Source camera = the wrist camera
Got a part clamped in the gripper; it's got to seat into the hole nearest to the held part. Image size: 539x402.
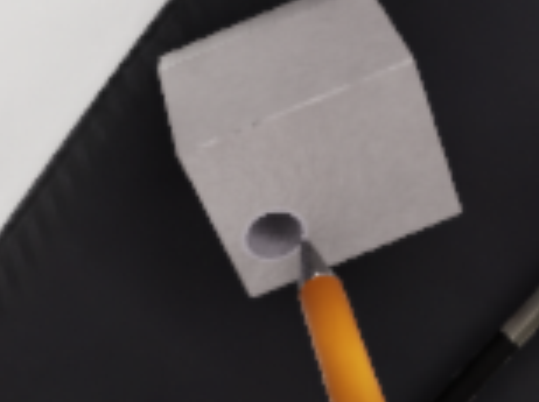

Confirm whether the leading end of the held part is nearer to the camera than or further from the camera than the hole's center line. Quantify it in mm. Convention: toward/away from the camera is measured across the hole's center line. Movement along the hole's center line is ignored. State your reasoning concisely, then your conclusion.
Leading end at [304, 242], hole at [274, 235]
Gap along the axis ≈ 0.9 mm
Pushed straight in, it lands at [303, 240]
Its miss has a component of 13.7 px further from the camera
Scale that way ≈ 3.29 px/mm
Offset = 13.7 / 3.29 = 4.2 mm
Final answer: 4.2 mm further
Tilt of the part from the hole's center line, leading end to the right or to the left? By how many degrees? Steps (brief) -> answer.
Leading end at [304, 242]
50 mm back along its center line: [354, 395]
If it were straight, that would be at [358, 397]
The difference has a component of 3.5 px to the left
At about 5.05 px/mm, that's 3.5 / 5.05 = 0.7 mm
Its tail end leans asin(0.7 / 50) = 1° that way, so its leading end points to the right
Final answer: 1° right
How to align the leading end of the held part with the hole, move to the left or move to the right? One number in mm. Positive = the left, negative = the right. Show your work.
Leading end at [304, 242], hole at [274, 235]
Gap along the axis ≈ 0.9 mm
Pushed straight in, it lands at [303, 240]
Its miss has a component of 26.1 px to the right
Scale that way ≈ 4.32 px/mm
Offset = 26.1 / 4.32 = 6.0 mm
Final answer: 6.0
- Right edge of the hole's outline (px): [302, 226]
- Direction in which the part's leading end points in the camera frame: [-0.16, -0.57, 0.81]
